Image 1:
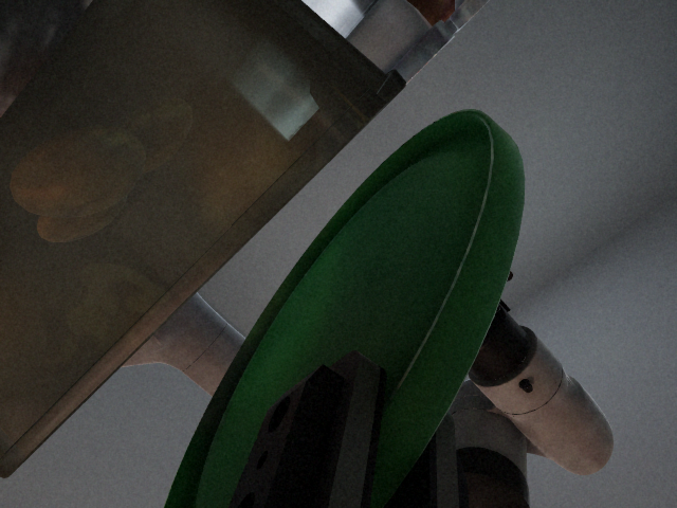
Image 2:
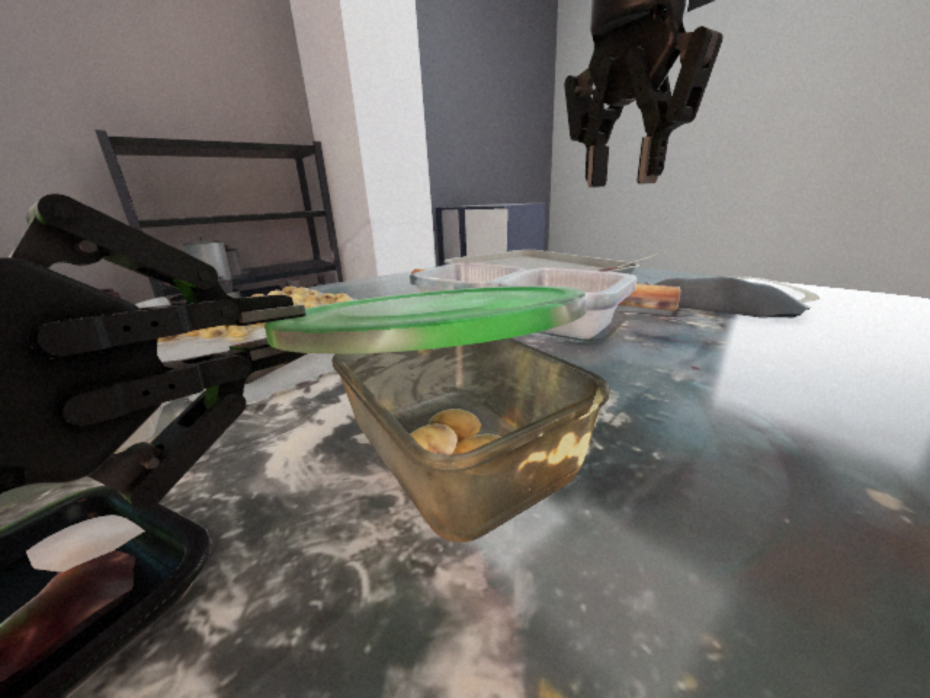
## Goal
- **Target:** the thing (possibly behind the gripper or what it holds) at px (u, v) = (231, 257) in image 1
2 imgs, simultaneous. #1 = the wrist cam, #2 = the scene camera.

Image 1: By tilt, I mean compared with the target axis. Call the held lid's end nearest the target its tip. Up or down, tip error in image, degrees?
Down 9°
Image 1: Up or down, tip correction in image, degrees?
Up 9°
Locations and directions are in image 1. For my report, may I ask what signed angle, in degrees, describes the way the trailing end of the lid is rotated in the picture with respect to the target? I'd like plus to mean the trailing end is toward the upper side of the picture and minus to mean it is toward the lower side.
+9°
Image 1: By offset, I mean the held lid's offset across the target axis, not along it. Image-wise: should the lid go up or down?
Down
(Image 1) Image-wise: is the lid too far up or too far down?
Too far up
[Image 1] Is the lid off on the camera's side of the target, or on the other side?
the camera's side
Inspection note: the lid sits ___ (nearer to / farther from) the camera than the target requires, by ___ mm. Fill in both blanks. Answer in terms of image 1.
Nearer to, 12.4 mm
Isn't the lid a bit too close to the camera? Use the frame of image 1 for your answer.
Yes
